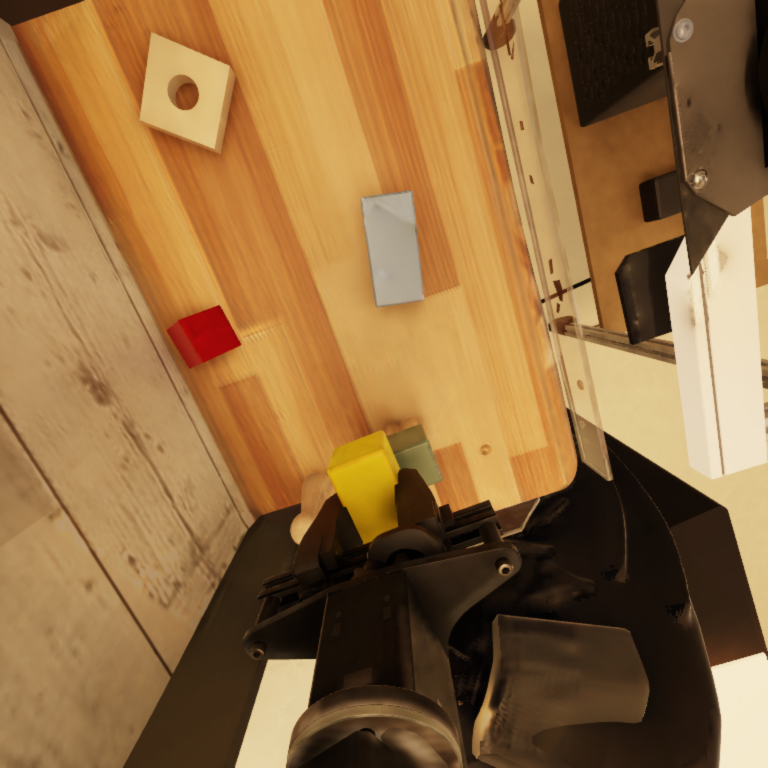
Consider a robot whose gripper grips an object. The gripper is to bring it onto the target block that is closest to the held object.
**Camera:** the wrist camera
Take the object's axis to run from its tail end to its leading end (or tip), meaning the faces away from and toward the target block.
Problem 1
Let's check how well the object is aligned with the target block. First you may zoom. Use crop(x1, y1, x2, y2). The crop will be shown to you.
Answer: crop(290, 390, 500, 600)
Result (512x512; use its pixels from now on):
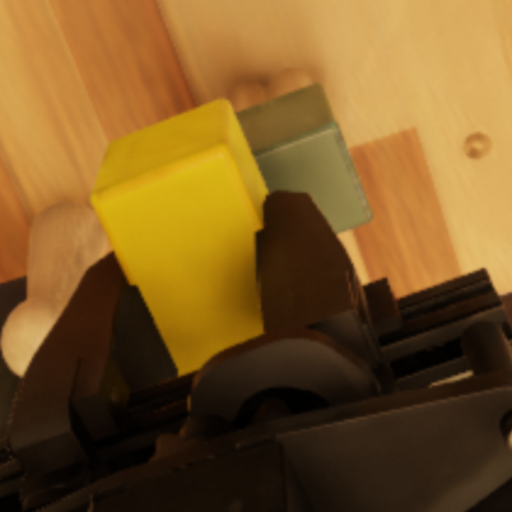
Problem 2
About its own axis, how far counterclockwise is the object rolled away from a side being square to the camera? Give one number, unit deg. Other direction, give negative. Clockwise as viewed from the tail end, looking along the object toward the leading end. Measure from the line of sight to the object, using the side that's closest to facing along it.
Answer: 23.8
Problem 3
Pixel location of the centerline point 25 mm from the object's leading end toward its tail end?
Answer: [217, 295]
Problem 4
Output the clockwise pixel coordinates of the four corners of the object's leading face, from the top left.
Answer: [105, 141], [226, 93], [327, 325], [211, 368]
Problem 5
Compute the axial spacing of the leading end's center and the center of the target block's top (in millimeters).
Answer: 15 mm
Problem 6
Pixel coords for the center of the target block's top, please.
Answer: [300, 194]
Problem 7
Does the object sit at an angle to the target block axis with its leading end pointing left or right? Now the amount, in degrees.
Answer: right, 1.4 deg
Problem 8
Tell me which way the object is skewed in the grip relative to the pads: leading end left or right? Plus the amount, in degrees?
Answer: left, 1.2 deg
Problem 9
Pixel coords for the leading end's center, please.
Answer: [218, 235]
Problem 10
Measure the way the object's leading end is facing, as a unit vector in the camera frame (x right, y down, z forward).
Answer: [0.00, -0.21, 0.98]
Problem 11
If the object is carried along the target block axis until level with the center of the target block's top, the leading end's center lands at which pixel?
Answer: [217, 203]
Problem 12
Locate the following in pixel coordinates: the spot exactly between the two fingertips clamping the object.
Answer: [214, 260]
